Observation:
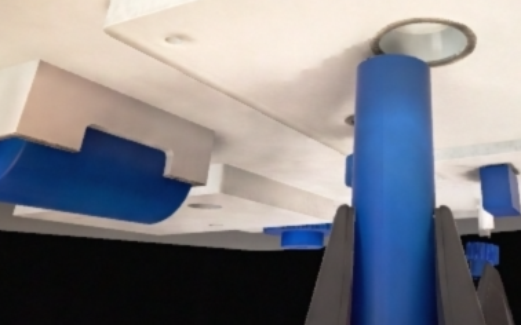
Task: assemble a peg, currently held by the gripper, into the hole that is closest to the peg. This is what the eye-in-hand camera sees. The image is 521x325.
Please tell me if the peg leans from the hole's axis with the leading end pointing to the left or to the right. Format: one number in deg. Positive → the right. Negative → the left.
0
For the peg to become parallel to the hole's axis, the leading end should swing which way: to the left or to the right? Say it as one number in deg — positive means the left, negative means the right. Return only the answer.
0
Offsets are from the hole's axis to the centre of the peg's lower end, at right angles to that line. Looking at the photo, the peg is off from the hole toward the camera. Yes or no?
No
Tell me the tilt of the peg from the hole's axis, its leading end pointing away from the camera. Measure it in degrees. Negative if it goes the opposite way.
-1
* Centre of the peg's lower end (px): x=393, y=69
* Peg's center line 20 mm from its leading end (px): x=393, y=163
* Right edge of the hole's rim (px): x=467, y=44
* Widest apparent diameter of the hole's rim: 88 px
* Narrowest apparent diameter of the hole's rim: 41 px
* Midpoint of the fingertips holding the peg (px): x=396, y=220
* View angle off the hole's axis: 62 deg
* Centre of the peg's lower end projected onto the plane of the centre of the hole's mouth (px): x=393, y=49
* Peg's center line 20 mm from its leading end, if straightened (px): x=394, y=163
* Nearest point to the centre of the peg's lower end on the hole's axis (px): x=423, y=65
